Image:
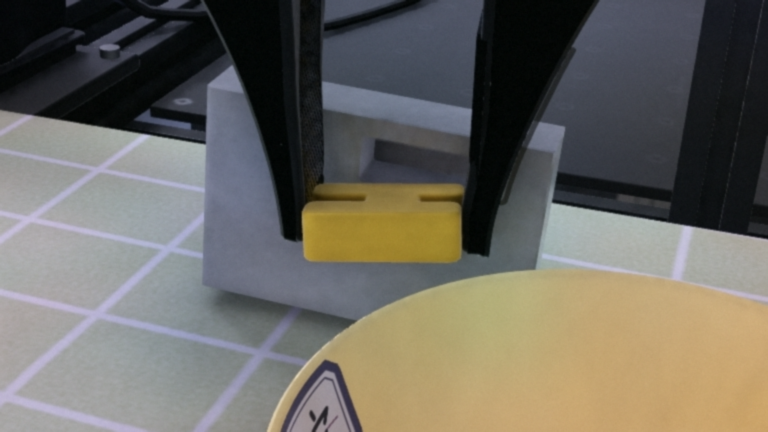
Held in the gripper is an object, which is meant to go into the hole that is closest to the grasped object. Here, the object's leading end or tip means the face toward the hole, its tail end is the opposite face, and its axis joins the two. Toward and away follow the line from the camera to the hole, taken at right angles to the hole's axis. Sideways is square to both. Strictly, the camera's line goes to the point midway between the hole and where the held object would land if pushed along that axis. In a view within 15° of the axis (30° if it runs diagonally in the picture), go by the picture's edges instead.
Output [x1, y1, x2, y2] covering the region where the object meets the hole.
[280, 20, 610, 350]
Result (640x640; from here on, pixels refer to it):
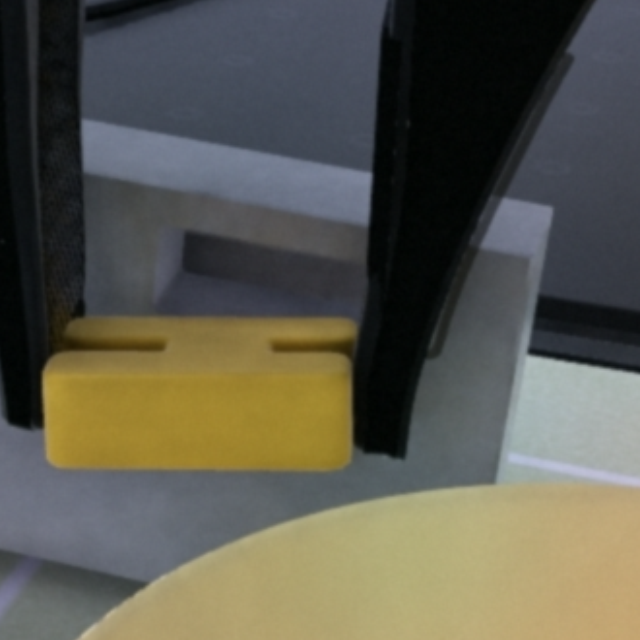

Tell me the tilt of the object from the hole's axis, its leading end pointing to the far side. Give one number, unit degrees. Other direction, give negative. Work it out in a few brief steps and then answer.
If it were straight, the object would be seen about 29° from end-on
It's seen about 19° from end-on
Its tail end leans 29 - 19 = 10° to the near side, so its leading end points to the far side
=> 10

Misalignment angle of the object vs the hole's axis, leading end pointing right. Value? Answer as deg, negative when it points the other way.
-5

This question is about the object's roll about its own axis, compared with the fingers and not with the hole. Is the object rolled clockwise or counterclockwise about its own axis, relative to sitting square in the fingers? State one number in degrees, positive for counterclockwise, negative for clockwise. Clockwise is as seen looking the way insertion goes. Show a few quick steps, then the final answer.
Across its leading end, its midline runs from (74, 359) to (356, 360)
Square in the fingers, that would run from (74, 349) to (356, 370)
So it's rolled about 4° counterclockwise
=> 4

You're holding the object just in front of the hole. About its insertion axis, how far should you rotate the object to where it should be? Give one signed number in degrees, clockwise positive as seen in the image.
+8°

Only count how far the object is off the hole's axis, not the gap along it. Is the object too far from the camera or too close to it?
Too far from the camera, by 4.5 mm.

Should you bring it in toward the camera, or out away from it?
In toward the camera
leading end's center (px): (214, 360)
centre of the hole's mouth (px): (291, 295)
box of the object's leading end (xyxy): [72, 314, 356, 405]
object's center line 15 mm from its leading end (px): (202, 401)
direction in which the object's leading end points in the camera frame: [0.10, -0.31, 0.94]
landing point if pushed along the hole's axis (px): (248, 306)
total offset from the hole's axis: 5.9 mm
